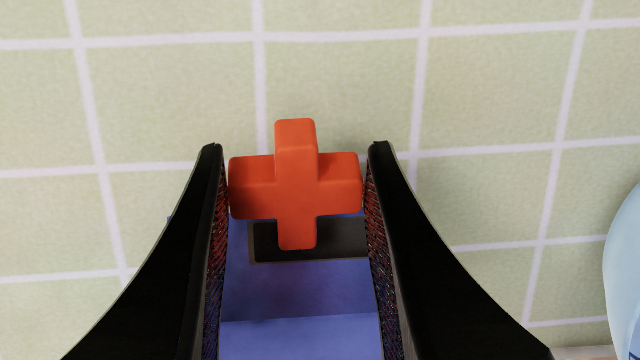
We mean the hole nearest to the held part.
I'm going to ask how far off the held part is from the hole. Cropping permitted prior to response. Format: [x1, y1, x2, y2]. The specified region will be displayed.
[100, 10, 450, 360]
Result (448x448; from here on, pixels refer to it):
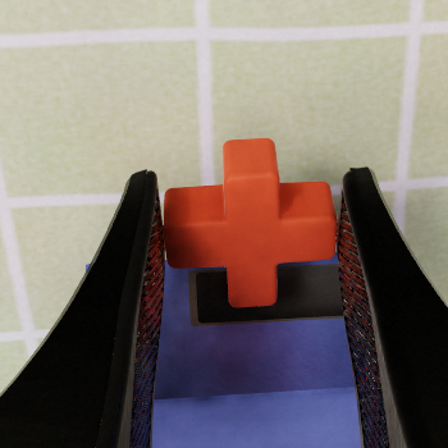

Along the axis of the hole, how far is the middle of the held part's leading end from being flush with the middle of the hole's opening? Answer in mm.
1.4 mm

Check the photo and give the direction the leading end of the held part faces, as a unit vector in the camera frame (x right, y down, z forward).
[-0.02, 0.77, 0.64]

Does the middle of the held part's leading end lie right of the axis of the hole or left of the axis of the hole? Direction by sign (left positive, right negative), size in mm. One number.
5.5

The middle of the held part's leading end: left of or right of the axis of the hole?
left

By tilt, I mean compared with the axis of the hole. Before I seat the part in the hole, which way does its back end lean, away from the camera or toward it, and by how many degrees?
Away from the camera, by 8 degrees.

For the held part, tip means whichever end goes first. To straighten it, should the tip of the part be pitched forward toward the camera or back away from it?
The tip should be pitched back away from the camera.

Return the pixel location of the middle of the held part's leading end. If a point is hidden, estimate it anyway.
(251, 287)

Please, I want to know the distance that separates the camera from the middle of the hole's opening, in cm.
18.4 cm

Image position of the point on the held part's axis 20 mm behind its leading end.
(250, 212)

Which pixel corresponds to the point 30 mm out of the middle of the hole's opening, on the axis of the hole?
(285, 191)

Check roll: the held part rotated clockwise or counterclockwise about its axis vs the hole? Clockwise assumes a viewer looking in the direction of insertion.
clockwise

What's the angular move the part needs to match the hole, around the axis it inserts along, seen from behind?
2 degrees counterclockwise

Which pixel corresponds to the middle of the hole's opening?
(277, 293)

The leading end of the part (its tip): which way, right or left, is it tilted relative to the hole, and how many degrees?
Right, 2°

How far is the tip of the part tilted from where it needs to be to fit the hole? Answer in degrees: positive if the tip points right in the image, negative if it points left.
+2°

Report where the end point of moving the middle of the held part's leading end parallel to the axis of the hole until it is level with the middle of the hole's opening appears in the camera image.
(251, 292)

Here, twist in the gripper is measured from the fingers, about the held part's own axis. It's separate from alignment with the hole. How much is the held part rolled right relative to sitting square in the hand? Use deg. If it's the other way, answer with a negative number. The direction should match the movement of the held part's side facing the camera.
2

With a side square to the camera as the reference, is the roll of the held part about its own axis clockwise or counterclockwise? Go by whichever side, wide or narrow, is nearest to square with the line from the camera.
counterclockwise

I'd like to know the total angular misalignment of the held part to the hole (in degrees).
8
